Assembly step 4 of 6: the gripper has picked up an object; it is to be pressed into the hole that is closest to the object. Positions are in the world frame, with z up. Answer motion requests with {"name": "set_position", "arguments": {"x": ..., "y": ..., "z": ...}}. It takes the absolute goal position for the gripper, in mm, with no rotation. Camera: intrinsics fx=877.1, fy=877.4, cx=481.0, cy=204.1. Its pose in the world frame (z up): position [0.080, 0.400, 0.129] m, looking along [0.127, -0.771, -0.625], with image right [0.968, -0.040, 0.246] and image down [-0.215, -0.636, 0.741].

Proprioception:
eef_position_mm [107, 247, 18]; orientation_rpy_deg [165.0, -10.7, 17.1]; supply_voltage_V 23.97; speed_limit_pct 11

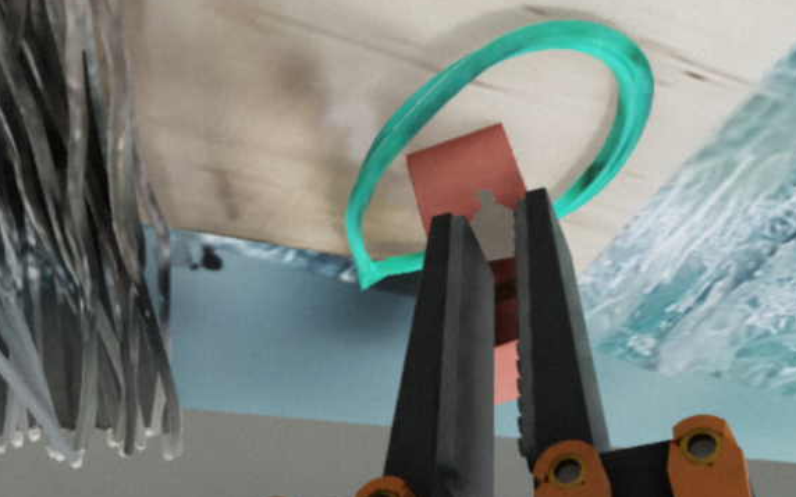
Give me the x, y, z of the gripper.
[107, 247, 18]
